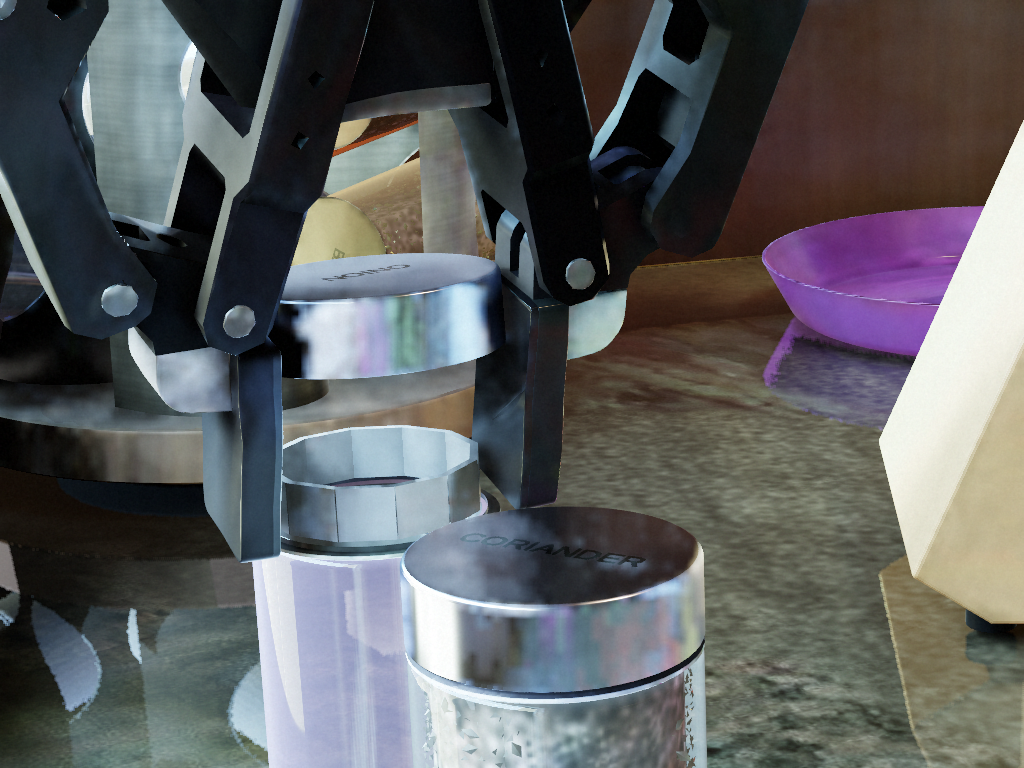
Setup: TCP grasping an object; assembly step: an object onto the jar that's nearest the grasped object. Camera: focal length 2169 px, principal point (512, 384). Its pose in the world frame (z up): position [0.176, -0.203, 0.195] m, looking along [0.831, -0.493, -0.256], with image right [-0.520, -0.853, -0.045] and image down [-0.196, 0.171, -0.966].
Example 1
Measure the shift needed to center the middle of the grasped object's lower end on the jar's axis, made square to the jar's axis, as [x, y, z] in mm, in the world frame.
[8.9, -2.7, 0.0]
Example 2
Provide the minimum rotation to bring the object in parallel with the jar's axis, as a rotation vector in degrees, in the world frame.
[0, -3, 0]
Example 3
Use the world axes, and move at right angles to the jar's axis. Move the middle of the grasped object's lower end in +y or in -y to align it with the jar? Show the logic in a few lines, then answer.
Move right ≈ -1.6 mm, along [-0.45, -0.89, 0.00]
Move away from the camera ≈ 9.2 mm, along [0.89, -0.45, 0.00]
y: -1.6 × -0.89 + 9.2 × -0.45 = -2.7 mm
So: -y
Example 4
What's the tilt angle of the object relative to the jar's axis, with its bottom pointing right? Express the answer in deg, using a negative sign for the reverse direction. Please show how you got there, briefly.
Bottom at (374, 350)
10 mm back along its center line: (368, 290)
If it were straight, that would be at (370, 290)
The difference has a component of 1.6 px left
At about 6.14 px/mm, that's 1.6 / 6.14 = 0.3 mm
Its rear end leans asin(0.3 / 10) = 2° that way, so its bottom points right
So: 2
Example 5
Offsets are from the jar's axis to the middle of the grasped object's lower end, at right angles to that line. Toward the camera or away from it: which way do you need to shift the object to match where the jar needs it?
Away
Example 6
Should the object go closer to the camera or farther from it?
Farther
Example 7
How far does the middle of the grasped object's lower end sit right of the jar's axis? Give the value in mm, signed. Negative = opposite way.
1.6
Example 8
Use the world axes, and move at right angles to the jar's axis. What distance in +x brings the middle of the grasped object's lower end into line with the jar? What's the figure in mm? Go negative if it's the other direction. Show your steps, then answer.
Move right ≈ -1.6 mm, along [-0.45, -0.89, 0.00]
Move away from the camera ≈ 9.2 mm, along [0.89, -0.45, 0.00]
x: -1.6 × -0.45 + 9.2 × 0.89 = 8.9 mm
So: 8.9
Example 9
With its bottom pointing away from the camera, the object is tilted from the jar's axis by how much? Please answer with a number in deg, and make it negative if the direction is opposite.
-3
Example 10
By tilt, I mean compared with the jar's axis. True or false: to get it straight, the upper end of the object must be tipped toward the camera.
True
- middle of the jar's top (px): (371, 455)
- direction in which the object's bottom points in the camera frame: [0.07, 0.97, 0.21]
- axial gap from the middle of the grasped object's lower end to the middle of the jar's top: 20.7 mm
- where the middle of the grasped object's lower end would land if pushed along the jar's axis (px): (381, 470)
